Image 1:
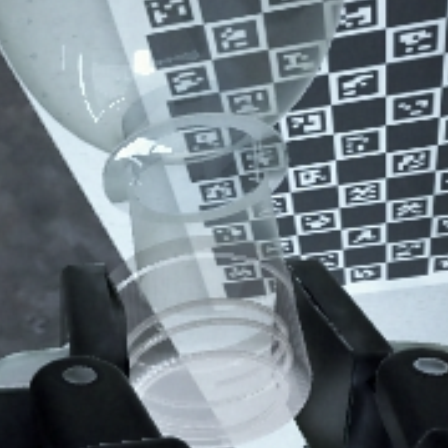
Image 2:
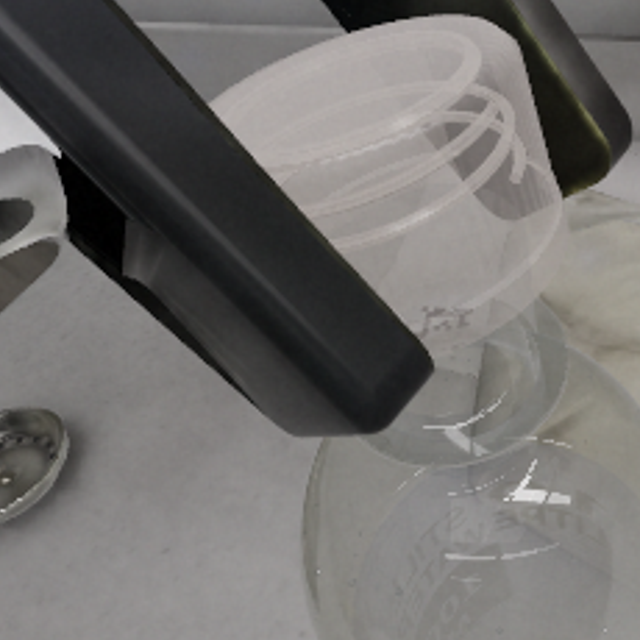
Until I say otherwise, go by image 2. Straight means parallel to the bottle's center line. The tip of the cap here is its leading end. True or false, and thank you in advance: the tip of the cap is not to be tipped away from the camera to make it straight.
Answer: False

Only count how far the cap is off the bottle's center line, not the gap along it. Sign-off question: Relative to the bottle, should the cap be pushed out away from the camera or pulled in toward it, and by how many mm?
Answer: Out away from the camera, 3.8 mm

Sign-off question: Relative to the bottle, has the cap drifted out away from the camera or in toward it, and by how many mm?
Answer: In toward the camera, 3.8 mm

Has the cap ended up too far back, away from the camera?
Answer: No

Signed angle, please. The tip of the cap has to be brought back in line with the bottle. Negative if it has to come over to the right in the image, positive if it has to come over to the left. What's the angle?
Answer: 8.1°

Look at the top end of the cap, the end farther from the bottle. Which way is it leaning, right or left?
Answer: Left

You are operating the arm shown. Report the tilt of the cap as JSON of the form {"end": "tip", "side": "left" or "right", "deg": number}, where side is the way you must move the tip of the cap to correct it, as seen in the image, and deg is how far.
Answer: {"end": "tip", "side": "left", "deg": 8.1}
